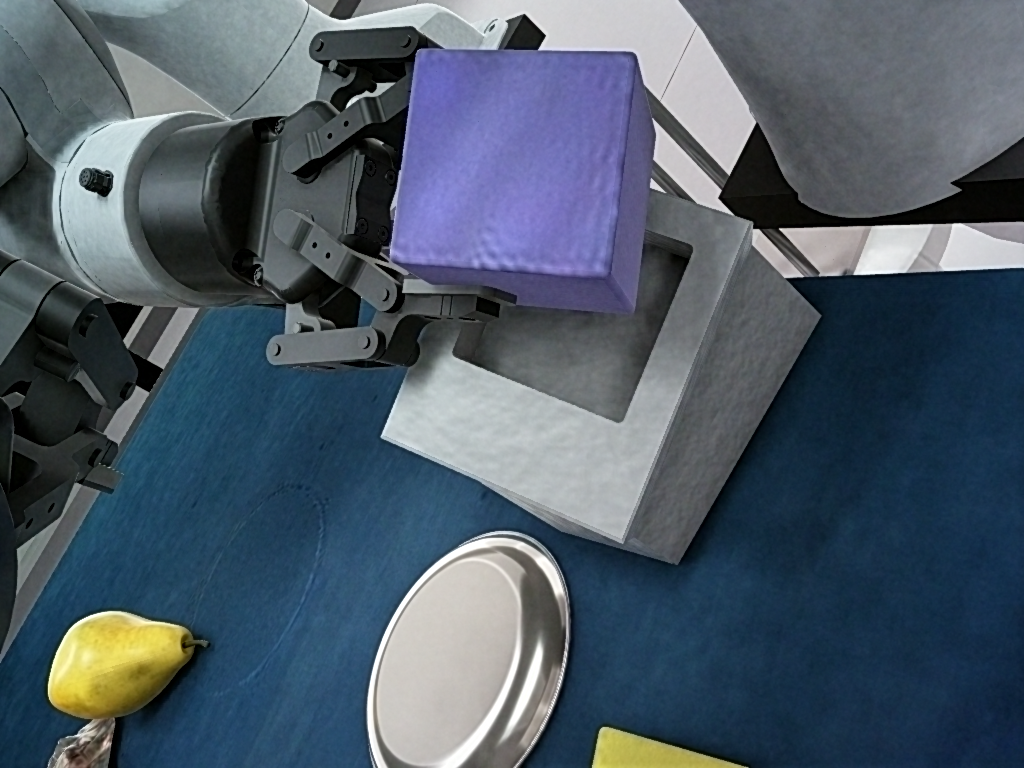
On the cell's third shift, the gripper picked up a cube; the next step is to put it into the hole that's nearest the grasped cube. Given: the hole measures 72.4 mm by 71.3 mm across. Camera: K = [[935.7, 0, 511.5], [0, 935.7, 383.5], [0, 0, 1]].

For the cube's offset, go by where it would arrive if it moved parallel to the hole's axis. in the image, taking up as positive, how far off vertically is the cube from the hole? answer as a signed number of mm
+32.8 mm

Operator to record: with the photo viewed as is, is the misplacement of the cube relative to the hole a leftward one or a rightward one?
Leftward

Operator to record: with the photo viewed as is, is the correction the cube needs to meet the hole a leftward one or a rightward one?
Rightward

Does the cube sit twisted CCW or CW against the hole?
It sits twisted 15° CCW.
